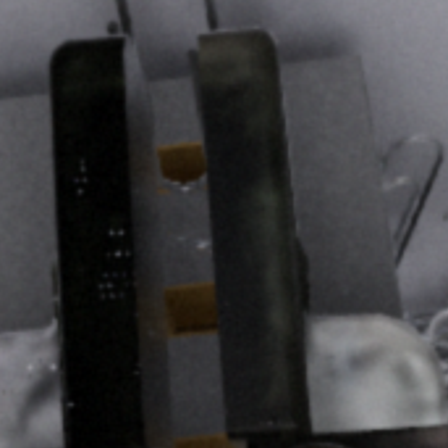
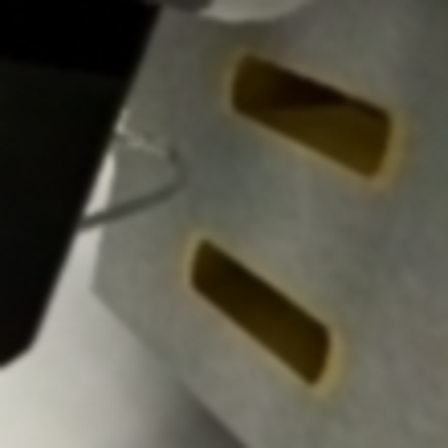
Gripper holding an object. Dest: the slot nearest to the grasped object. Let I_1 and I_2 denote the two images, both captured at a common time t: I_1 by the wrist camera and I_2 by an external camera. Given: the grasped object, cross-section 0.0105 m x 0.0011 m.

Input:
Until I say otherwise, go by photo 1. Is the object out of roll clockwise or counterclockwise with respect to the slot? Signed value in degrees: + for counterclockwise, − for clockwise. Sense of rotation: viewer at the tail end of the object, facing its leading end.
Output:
-1
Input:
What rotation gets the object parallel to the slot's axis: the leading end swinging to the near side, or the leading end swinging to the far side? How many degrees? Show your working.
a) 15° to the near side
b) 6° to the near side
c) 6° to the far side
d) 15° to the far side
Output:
If it were straight, the object would be seen about 22° from end-on
It's seen about 37° from end-on
Its tail end leans 37 - 22 = 15° to the far side, so its leading end points to the near side
So: d
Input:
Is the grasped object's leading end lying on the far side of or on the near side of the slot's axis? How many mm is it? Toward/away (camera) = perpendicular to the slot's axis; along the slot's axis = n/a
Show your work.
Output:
Photo 1: leading end at x=204, y=247, slot at x=219, y=306
Photo 2: leading end at x=174, y=148, slot at x=302, y=110
Let g be the gap along the axis, d the offset away from photo 1's camera, and s the offset to the right in photo 1
s ≈ 0.4 mm
In photo 1 it looks 6.9 mm out along the axis: 0.34 g + 0.94 d = 6.9
In photo 2 it looks 9.3 mm out along the axis: 0.66 g + 0.18 d + 0.73 s = 9.3
Solving: g = 12.9 mm, d = 2.7 mm
So: Far side, 2.7 mm
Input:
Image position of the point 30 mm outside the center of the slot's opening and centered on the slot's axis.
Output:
x=189, y=211
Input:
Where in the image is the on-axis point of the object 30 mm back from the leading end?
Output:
x=170, y=61
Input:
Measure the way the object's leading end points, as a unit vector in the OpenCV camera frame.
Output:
[0.09, 0.78, 0.62]
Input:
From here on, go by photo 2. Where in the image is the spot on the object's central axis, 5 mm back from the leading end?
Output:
x=121, y=166
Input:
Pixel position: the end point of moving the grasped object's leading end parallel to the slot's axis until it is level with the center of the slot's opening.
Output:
x=297, y=140
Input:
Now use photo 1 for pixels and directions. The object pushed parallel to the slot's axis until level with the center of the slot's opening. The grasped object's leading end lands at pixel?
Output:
x=216, y=285
